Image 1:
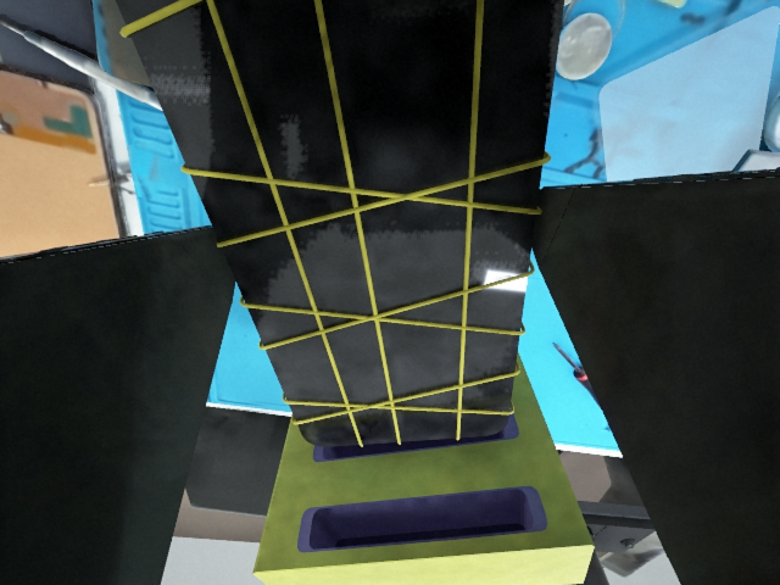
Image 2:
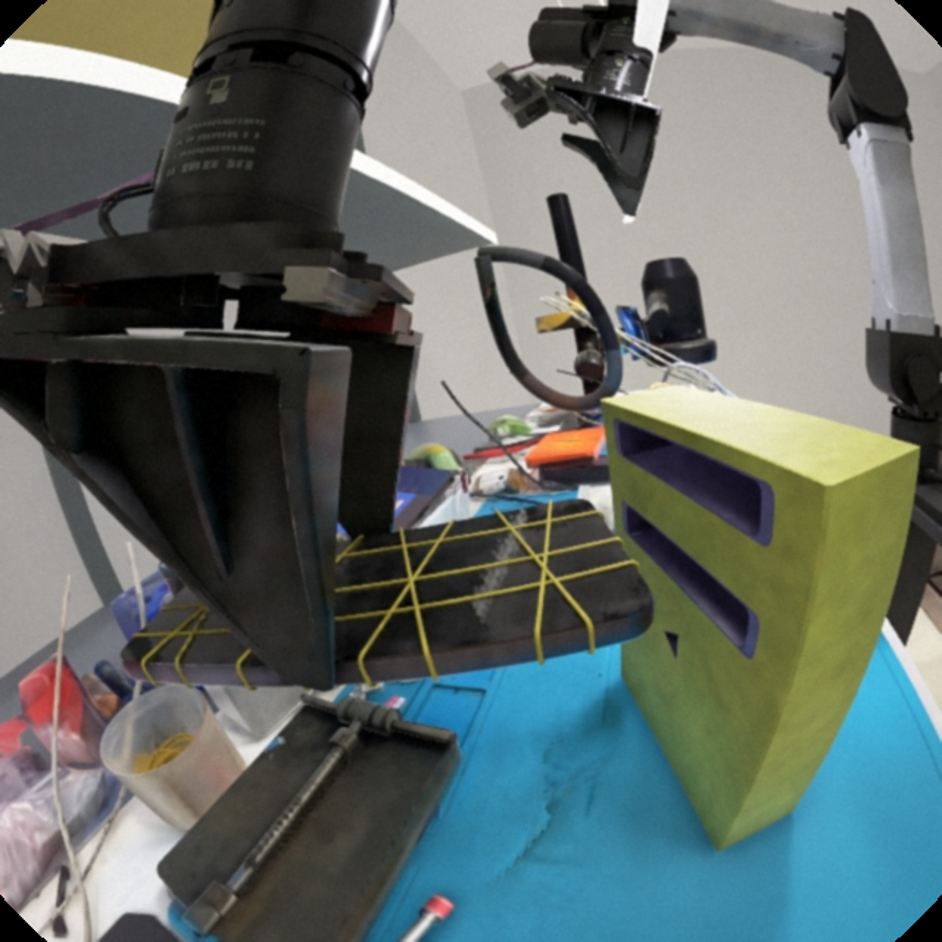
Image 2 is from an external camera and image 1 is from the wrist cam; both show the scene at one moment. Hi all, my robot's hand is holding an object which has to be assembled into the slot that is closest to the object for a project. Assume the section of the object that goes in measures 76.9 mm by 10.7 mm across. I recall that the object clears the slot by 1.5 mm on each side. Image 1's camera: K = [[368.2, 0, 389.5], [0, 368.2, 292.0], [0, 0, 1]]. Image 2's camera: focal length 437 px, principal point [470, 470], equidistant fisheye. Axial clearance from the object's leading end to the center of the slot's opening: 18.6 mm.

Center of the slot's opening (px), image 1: [411, 434]
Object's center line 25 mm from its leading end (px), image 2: [540, 565]
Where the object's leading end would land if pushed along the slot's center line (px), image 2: [675, 532]
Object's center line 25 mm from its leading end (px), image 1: [399, 391]
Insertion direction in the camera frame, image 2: [0.98, -0.22, 0.03]

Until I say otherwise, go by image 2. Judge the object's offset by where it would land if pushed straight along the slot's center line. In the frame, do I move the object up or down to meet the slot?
down

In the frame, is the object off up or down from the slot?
up

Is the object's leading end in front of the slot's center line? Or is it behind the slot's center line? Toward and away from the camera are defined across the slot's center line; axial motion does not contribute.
In front

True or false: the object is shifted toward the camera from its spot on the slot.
True
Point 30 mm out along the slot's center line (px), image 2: [589, 589]

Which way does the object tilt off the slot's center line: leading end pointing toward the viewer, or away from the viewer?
Toward
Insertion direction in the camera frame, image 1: [0.20, 0.79, 0.58]

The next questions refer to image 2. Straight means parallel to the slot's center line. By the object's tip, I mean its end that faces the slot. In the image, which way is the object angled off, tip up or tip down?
Tip down

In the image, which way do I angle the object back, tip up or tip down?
Tip up
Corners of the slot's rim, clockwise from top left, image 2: [625, 503], [750, 611], [743, 652], [627, 533]
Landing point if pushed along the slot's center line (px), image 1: [413, 460]
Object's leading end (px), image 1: [405, 434]
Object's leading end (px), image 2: [621, 548]
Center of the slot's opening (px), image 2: [675, 563]
